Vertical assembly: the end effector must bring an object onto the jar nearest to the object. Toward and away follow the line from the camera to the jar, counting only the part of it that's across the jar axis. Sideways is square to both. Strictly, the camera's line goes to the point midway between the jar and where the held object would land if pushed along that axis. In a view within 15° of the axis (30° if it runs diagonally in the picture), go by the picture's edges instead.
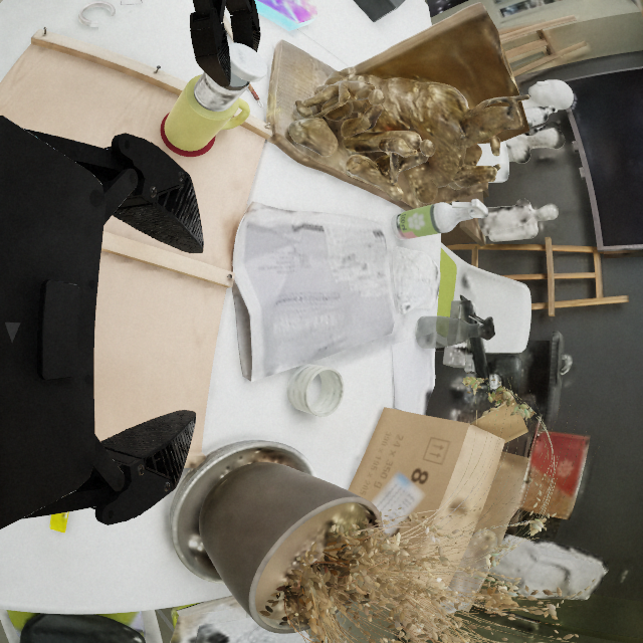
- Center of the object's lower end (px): x=242, y=64
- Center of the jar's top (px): x=232, y=71
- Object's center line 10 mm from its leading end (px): x=247, y=59
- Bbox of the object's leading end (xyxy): [221, 48, 262, 82]
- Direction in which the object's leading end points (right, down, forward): [-0.72, 0.18, 0.67]
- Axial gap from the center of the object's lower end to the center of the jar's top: 14.3 mm
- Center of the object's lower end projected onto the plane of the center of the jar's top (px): x=236, y=71
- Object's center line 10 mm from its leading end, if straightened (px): x=246, y=59
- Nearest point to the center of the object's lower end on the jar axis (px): x=238, y=64
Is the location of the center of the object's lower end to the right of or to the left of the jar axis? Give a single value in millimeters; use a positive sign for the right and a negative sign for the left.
4.1
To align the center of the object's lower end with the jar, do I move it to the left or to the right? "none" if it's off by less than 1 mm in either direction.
Left
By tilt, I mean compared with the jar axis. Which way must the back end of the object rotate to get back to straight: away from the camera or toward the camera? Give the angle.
Toward the camera, 12°
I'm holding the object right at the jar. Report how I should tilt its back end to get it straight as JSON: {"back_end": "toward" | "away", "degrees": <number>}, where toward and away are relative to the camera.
{"back_end": "toward", "degrees": 12}
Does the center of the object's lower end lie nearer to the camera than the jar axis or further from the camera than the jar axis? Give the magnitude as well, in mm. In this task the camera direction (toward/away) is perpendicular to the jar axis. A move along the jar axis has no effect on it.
Further, 3.6 mm
